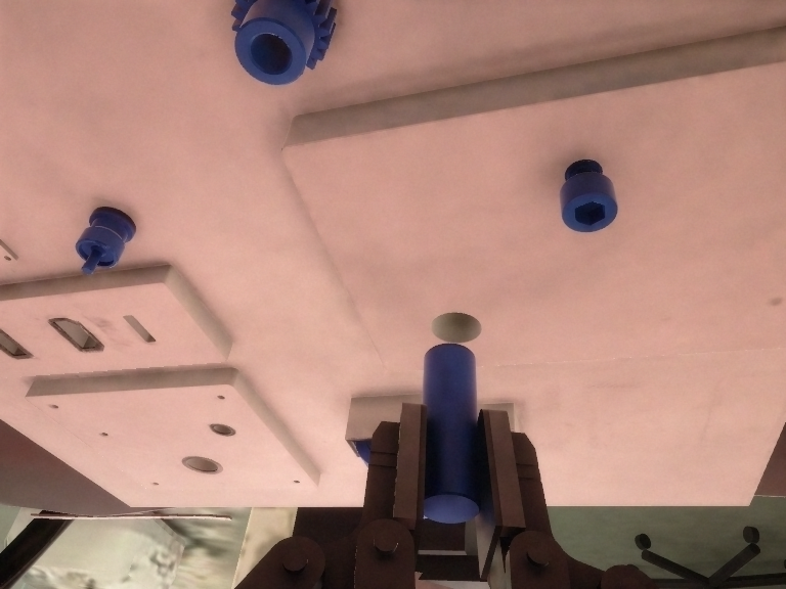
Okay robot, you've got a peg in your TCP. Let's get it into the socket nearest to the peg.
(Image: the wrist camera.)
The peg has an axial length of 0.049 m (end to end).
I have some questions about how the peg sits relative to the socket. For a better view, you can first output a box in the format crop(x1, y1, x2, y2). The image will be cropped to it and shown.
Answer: crop(290, 210, 650, 570)
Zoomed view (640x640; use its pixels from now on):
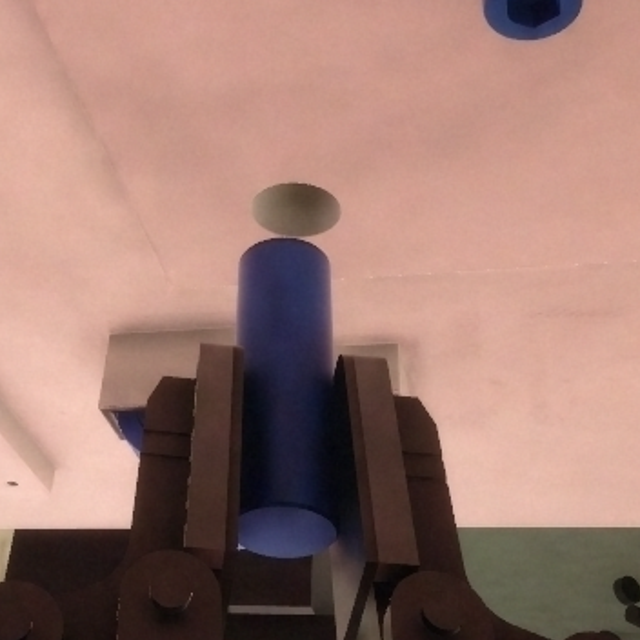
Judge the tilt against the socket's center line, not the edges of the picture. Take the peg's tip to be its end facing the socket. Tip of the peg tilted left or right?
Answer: Left
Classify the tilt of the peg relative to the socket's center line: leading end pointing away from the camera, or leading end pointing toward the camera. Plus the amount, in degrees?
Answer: Away, 6.4°
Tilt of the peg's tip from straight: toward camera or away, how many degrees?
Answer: Away, 6.4°
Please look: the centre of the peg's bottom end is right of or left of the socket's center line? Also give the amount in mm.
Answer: Left, 1.6 mm
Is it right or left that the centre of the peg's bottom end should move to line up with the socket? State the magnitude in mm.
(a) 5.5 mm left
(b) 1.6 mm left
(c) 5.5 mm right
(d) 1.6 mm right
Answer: d
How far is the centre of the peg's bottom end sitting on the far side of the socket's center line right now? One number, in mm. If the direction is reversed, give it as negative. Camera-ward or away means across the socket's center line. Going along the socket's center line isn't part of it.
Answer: -8.0
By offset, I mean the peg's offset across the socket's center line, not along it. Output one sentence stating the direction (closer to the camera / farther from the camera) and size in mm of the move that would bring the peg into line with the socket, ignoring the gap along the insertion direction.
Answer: Move it 8.0 mm farther from the camera.
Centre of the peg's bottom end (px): (284, 265)
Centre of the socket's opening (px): (295, 211)
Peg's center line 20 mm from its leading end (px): (283, 360)
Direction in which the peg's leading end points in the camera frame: [0.07, -0.69, 0.72]
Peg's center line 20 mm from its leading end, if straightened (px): (279, 368)
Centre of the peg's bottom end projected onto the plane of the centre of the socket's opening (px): (288, 184)
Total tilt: 6.7°
